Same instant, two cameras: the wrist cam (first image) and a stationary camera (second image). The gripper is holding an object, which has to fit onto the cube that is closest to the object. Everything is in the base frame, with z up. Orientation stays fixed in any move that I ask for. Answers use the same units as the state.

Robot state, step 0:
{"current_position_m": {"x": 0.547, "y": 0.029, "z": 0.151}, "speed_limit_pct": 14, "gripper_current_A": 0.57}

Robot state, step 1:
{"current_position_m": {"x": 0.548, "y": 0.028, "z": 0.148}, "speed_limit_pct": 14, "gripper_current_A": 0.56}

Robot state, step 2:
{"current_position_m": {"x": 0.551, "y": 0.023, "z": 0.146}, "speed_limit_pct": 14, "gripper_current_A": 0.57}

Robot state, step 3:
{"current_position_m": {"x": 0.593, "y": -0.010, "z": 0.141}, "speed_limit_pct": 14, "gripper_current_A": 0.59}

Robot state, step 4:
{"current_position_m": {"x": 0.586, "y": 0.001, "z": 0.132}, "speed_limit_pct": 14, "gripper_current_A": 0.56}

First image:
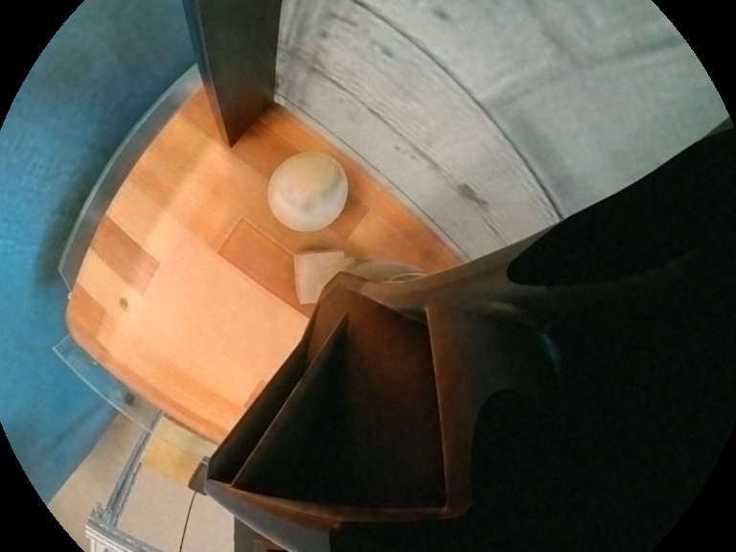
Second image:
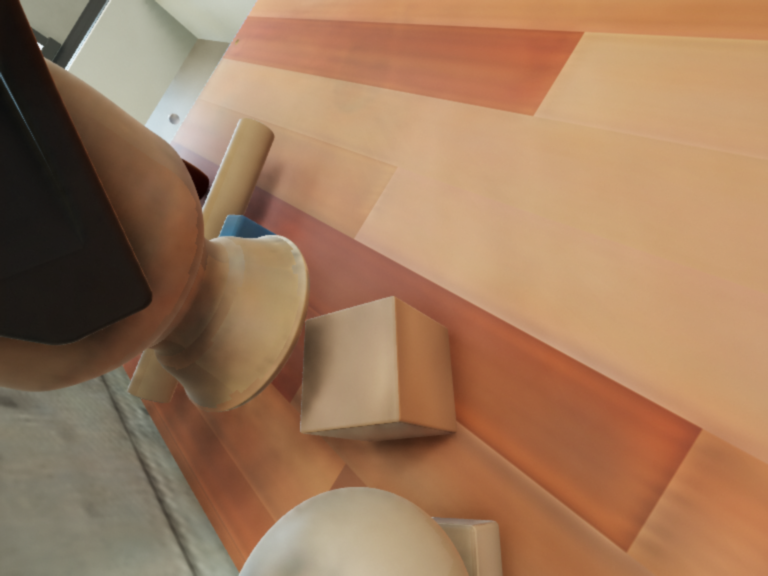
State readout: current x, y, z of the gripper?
{"x": 0.586, "y": 0.001, "z": 0.132}

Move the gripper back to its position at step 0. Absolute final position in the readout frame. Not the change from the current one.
{"x": 0.547, "y": 0.029, "z": 0.151}
